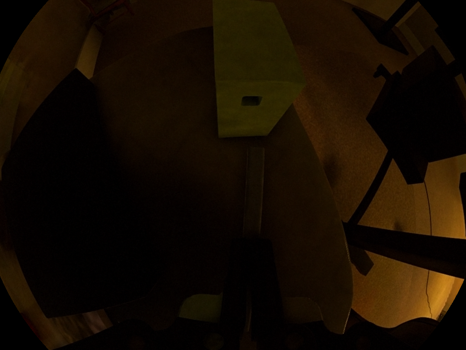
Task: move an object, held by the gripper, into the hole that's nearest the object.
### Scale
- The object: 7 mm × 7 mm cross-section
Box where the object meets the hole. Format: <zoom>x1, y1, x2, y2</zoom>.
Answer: <zoom>160, 80, 320, 240</zoom>
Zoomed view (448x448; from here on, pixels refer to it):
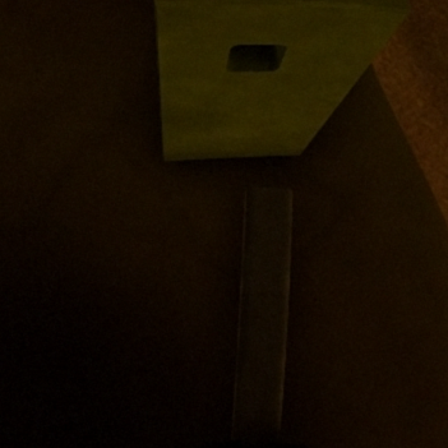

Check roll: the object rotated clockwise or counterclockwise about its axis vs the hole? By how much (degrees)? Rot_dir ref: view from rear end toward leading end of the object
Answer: Counterclockwise, 4.6 degrees

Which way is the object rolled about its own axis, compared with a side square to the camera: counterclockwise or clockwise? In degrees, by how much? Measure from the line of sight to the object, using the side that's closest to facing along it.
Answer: Clockwise, 5.8 degrees

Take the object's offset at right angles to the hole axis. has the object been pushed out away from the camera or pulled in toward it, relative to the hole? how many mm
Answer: pushed out away from the camera, 14.1 mm

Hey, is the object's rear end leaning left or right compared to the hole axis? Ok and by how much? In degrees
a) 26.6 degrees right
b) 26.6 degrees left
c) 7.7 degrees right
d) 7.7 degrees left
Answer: d

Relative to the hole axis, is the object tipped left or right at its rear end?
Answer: Left

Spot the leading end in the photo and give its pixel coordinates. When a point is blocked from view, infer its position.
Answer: (268, 193)

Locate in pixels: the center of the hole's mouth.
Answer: (255, 58)

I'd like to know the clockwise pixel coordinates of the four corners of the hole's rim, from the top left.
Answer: (231, 44), (288, 44), (277, 71), (225, 72)

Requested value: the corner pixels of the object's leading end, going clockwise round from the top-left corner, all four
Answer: (247, 186), (293, 189), (287, 199), (244, 196)

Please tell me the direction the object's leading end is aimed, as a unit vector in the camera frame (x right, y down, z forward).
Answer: [0.06, -1.00, 0.08]

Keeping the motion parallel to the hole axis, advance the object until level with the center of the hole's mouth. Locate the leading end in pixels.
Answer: (257, 100)

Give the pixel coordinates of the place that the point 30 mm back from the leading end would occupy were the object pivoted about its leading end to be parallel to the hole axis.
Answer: (284, 387)

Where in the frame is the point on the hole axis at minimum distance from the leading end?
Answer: (269, 167)
